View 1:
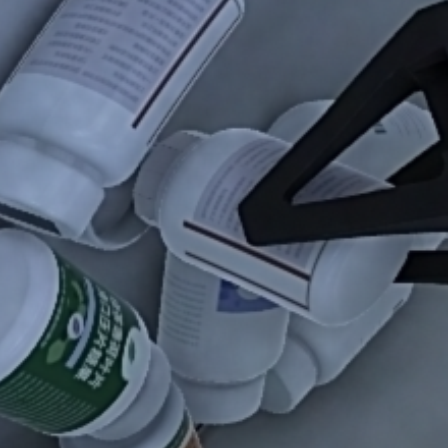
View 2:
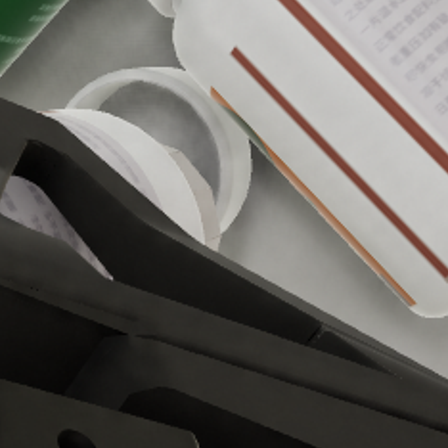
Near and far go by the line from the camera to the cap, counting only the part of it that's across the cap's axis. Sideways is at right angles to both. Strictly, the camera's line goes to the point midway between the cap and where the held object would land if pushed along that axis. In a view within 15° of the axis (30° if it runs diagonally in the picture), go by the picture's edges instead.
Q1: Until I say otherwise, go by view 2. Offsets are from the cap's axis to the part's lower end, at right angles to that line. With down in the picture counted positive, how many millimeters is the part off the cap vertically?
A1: 10 mm
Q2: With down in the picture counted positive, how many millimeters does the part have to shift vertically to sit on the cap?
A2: -10 mm
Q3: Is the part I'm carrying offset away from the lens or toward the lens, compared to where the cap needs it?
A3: It's offset toward the lens.
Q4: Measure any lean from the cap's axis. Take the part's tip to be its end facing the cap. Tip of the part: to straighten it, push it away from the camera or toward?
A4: Away
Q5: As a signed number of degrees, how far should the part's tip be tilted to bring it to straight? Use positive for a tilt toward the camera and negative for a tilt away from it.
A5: -4°
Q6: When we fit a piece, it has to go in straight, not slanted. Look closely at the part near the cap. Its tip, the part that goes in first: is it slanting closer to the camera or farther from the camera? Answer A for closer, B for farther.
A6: A
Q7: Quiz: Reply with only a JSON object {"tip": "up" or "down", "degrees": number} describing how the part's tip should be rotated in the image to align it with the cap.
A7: {"tip": "up", "degrees": 4}
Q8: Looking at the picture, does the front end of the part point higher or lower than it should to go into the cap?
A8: lower
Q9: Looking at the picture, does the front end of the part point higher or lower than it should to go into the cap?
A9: lower
